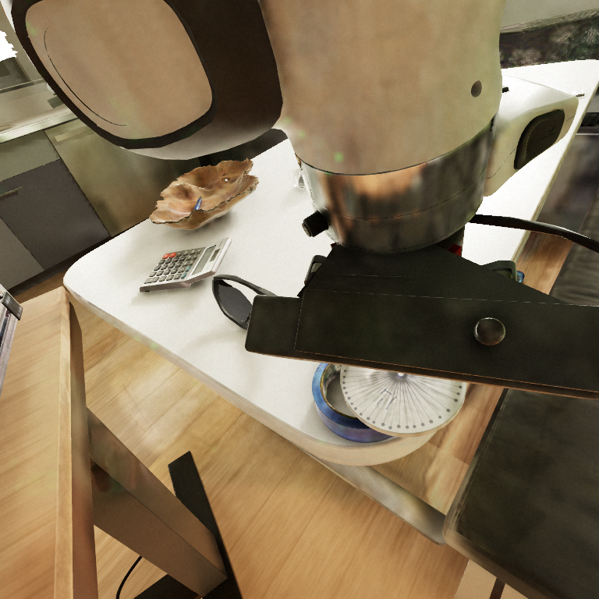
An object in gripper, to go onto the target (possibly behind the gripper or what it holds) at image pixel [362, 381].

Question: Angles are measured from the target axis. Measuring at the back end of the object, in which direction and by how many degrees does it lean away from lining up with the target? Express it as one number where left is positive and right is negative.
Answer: +2°

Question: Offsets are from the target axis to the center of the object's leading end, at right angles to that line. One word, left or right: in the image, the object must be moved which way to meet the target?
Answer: left

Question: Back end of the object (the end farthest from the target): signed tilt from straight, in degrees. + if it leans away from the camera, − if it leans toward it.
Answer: -4°

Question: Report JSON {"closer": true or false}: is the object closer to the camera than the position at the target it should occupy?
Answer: {"closer": true}
